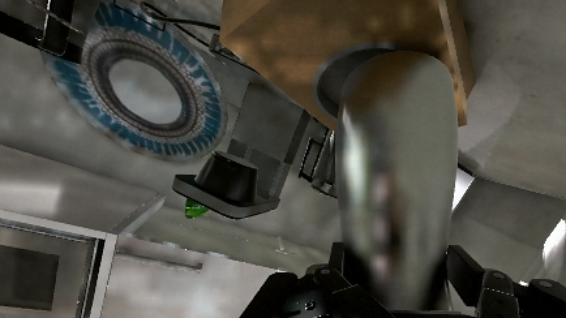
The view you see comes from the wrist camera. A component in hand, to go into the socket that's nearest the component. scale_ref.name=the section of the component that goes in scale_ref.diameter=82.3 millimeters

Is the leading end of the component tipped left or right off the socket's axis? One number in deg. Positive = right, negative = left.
1

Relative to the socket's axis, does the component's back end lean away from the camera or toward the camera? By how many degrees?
away, 1°

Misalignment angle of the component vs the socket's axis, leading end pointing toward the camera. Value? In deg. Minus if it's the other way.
1

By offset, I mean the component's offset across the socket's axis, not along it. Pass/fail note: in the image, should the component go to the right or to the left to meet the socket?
To the left

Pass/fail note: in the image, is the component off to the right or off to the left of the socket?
Off to the right

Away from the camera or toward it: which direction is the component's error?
Toward the camera.

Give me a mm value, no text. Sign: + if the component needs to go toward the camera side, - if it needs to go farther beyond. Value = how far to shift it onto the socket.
-7

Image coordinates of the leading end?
(395, 92)

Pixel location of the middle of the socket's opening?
(372, 95)

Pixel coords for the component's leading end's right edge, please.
(449, 89)

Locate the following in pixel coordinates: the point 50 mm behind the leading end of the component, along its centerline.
(393, 157)

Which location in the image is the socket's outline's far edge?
(374, 125)

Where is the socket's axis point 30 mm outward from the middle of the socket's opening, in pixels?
(371, 131)

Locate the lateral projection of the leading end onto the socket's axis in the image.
(372, 101)

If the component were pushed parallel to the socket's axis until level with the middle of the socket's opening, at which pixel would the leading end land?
(395, 87)
